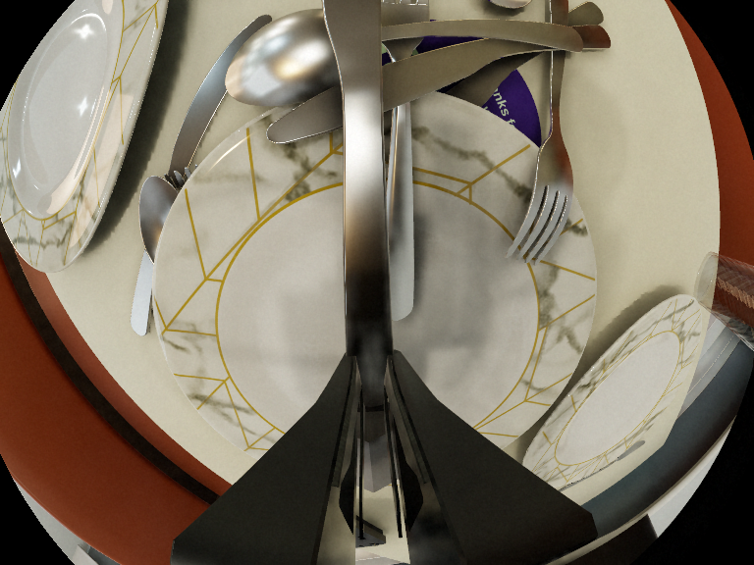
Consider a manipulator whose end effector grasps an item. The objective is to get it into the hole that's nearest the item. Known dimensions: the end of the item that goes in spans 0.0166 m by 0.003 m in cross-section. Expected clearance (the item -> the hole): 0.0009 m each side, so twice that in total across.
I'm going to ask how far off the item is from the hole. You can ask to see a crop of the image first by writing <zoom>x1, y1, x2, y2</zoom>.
<zoom>270, 240, 470, 440</zoom>
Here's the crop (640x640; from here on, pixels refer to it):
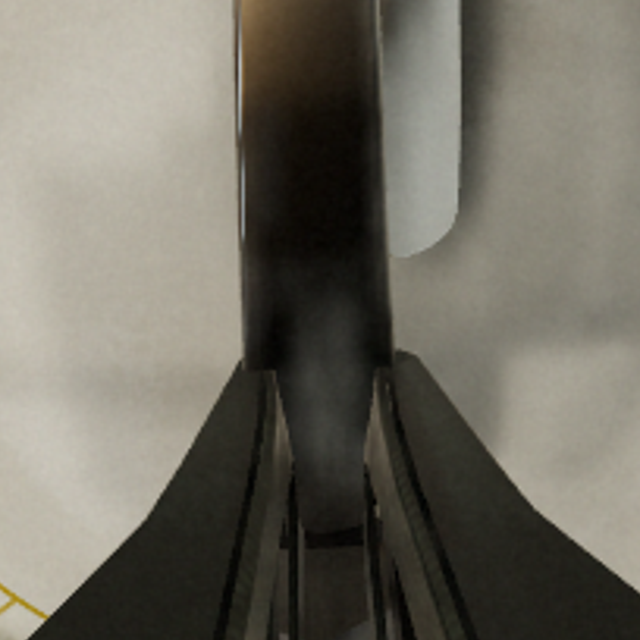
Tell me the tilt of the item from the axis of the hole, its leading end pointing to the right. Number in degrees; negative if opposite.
0
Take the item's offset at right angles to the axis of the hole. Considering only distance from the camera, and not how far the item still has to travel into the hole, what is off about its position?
It is too close to the camera
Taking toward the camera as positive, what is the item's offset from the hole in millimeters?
0.9 mm
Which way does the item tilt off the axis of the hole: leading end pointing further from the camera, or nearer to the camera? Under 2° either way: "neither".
further
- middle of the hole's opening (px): (311, 535)
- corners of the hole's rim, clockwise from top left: (238, 524), (384, 517), (387, 544), (237, 551)
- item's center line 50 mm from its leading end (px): (307, 150)
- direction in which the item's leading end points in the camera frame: [0.03, 0.91, 0.42]
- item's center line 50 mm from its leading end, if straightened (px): (305, 140)
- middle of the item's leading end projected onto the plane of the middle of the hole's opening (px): (328, 539)
